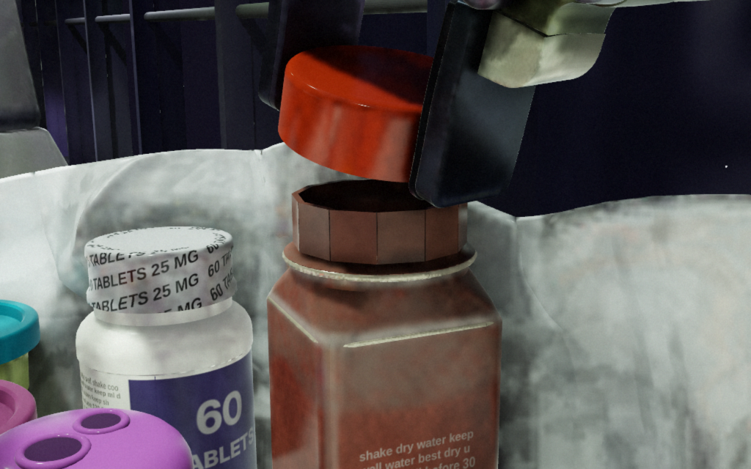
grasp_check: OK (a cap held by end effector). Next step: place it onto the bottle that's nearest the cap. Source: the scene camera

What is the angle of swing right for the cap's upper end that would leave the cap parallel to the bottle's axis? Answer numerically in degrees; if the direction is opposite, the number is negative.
-8
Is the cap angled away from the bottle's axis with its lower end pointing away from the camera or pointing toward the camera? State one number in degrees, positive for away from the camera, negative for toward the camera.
15
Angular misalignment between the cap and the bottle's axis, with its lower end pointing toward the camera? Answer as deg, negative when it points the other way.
-15
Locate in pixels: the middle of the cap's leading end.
(380, 139)
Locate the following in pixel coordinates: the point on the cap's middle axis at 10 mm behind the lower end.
(387, 95)
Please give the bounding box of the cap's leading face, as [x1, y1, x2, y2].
[278, 103, 481, 184]
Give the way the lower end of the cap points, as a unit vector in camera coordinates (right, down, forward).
[-0.14, 0.87, 0.47]
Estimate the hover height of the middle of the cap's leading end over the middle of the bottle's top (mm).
11.4 mm
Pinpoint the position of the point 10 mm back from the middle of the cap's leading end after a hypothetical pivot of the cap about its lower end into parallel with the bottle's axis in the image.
(380, 92)
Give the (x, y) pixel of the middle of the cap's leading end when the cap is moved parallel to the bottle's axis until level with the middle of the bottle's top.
(381, 192)
